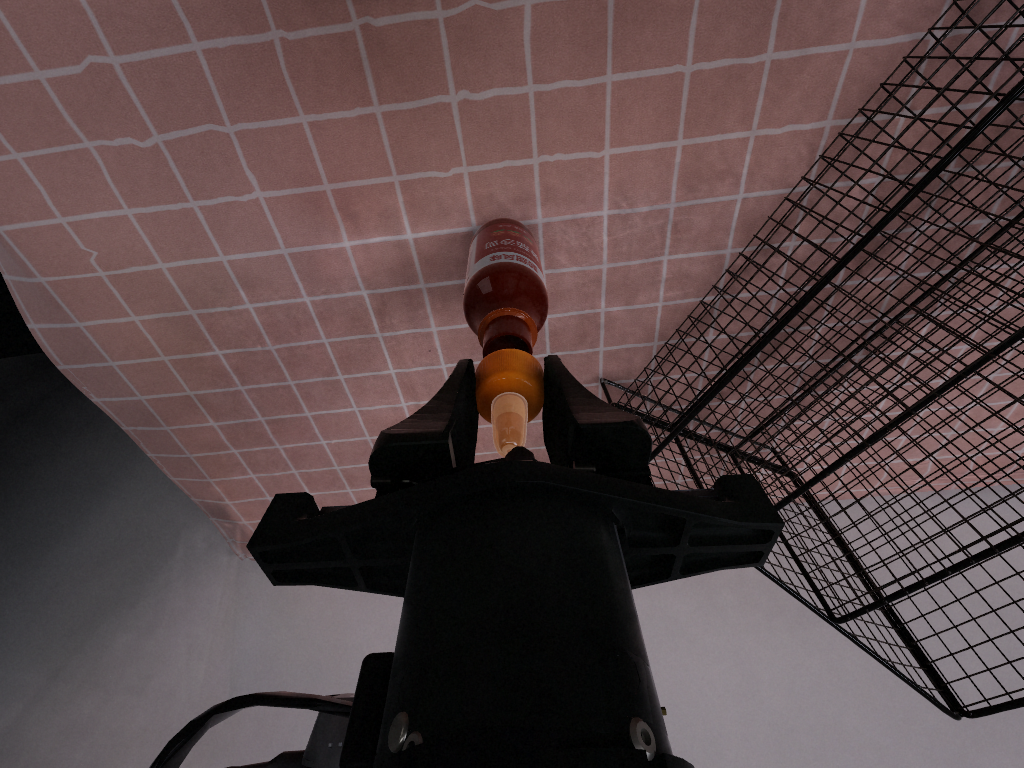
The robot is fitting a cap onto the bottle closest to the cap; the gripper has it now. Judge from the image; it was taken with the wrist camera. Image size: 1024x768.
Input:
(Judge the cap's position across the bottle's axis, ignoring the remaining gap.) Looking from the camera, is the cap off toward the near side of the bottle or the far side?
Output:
Far side
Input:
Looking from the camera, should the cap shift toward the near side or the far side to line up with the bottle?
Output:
Near side
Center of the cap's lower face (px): (509, 377)
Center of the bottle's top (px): (507, 354)
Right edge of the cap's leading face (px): (543, 376)
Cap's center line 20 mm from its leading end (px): (510, 404)
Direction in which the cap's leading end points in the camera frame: [-0.03, -0.57, 0.82]
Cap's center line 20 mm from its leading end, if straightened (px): (510, 405)
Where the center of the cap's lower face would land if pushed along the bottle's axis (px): (508, 358)
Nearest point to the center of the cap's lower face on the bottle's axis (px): (508, 373)
